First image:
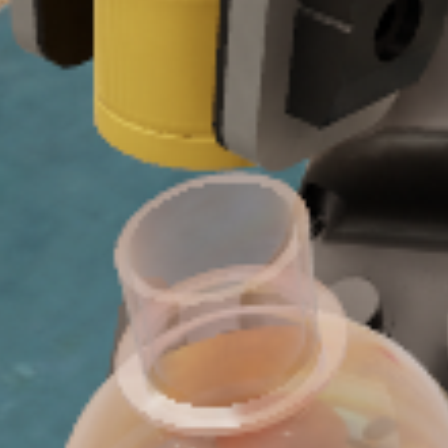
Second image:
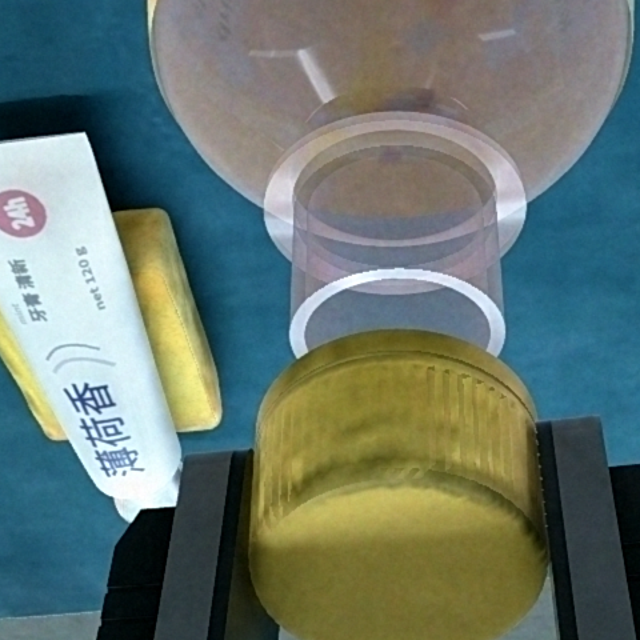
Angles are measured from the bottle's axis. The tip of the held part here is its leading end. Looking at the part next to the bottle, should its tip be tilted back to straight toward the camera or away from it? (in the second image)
Its tip should be tilted back toward the camera.

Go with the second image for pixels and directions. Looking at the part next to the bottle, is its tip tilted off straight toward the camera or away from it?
Its tip is tilted off away from the camera.

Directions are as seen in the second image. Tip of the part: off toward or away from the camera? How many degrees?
Away, 13°

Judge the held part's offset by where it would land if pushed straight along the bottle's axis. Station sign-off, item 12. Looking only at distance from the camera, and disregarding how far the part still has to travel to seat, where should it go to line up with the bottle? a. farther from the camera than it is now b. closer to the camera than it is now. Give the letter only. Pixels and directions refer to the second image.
a
